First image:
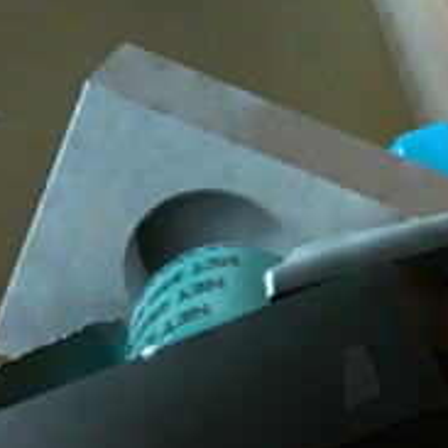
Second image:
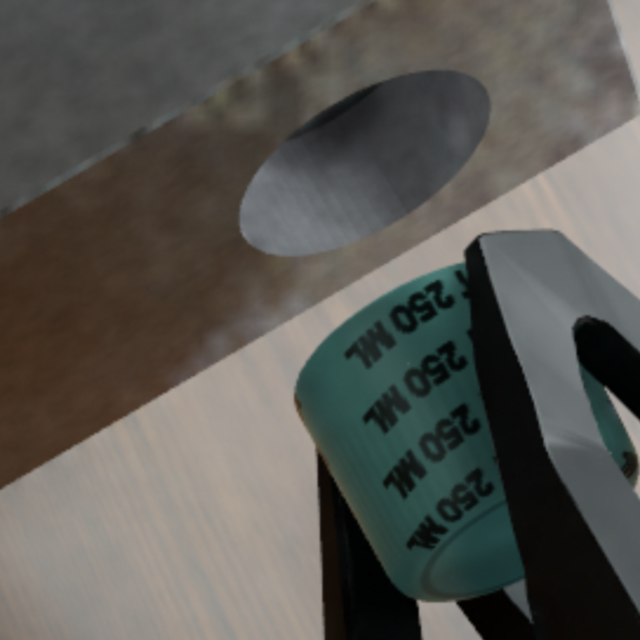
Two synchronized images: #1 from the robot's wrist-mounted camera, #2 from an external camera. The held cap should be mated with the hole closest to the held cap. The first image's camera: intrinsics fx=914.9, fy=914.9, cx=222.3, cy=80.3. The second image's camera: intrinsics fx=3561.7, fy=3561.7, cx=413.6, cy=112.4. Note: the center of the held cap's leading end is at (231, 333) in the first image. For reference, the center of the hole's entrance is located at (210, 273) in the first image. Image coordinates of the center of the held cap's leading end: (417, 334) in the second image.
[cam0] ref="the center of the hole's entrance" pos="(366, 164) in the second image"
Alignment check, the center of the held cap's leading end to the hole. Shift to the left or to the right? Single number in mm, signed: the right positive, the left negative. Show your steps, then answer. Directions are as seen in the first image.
Leading end at (231, 333), hole at (210, 273)
Gap along the axis ≈ 22.1 mm
Pushed straight in, it lands at (238, 277)
Its miss has a component of 28.2 px to the right
Scale that way ≈ 5.23 px/mm
Offset = 28.2 / 5.23 = 5.4 mm
=> -5.4

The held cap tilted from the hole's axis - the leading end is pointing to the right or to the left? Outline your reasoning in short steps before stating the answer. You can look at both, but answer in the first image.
Leading end at (231, 333)
10 mm back along its center line: (231, 363)
If it were straight, that would be at (227, 363)
The difference has a component of 3.4 px to the right
At about 6.38 px/mm, that's 3.4 / 6.38 = 0.5 mm
Its rear end leans asin(0.5 / 10) = 3° that way, so its leading end points to the left
=> left
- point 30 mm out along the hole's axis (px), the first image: (195, 352)
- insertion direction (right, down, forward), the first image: [0.07, -0.21, 0.97]
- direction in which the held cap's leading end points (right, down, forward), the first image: [0.02, -0.21, 0.98]
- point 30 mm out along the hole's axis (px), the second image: (485, 359)
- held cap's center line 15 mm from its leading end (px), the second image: (473, 439)
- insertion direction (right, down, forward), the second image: [-0.47, -0.75, 0.47]
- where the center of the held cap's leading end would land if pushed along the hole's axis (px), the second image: (331, 191)

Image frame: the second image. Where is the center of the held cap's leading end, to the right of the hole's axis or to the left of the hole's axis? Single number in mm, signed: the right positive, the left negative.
-5.2

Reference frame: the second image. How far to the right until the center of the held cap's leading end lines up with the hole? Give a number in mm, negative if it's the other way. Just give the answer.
5.2
